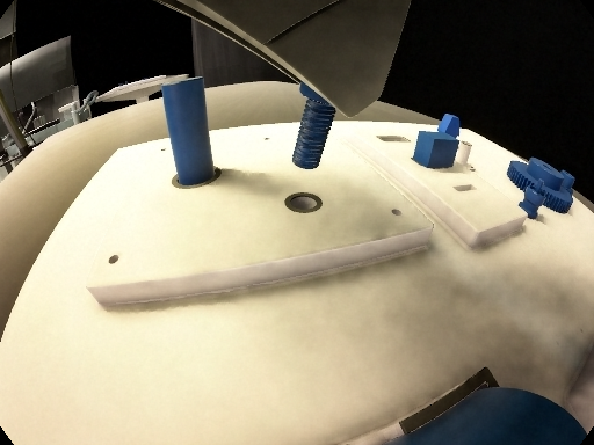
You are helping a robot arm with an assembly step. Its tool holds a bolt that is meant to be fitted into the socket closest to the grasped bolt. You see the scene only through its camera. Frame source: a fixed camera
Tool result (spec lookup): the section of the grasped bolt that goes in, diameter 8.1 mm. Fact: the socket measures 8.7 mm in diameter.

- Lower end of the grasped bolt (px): (305, 161)
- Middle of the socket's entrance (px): (303, 202)
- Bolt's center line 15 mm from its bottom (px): (318, 115)
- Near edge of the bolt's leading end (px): (304, 169)
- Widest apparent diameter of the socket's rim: 27 px
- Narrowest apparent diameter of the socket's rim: 14 px
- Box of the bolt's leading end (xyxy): [291, 154, 318, 169]
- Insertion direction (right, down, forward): [-0.02, 0.79, 0.61]
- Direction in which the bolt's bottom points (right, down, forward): [-0.21, 0.67, 0.71]
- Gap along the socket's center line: 15.8 mm
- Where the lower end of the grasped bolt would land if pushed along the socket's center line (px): (303, 206)
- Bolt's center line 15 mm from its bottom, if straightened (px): (307, 111)

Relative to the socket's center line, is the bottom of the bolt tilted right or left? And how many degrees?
Left, 11.5°

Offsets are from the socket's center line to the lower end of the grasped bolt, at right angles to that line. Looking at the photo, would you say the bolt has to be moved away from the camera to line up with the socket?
Yes

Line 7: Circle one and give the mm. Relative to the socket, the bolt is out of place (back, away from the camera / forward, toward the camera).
Forward, toward the camera, 2.8 mm

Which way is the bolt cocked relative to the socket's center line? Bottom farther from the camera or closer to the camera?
Farther

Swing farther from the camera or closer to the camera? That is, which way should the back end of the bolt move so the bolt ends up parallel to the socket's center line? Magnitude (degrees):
Farther, 8.4°
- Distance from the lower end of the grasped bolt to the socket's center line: 2.8 mm
